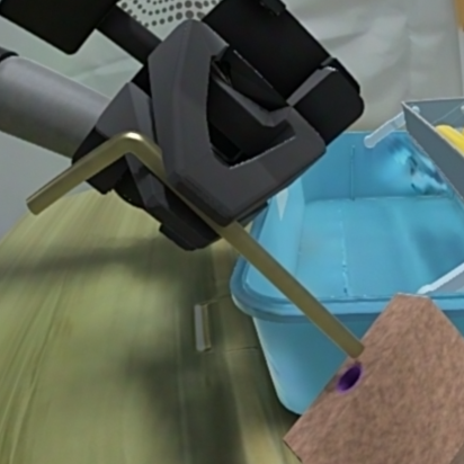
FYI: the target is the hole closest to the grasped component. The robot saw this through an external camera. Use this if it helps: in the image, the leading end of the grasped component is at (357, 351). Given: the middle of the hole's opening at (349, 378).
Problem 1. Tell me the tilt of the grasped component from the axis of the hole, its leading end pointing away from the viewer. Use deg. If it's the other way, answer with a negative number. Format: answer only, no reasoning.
+1
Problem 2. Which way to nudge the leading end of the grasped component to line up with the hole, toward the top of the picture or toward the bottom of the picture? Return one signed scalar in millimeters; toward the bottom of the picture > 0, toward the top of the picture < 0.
+6.3
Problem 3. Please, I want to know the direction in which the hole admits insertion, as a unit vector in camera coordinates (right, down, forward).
[0.70, 0.64, 0.32]
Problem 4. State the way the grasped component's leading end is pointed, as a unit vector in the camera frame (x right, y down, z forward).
[0.69, 0.64, 0.33]
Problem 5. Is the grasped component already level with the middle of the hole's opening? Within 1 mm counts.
No
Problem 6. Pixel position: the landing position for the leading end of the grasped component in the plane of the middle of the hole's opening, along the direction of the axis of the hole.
(366, 359)
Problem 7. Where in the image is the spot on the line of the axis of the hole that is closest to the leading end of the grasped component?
(340, 370)
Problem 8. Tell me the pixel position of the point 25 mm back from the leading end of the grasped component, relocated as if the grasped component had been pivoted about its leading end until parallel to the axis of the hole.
(284, 284)
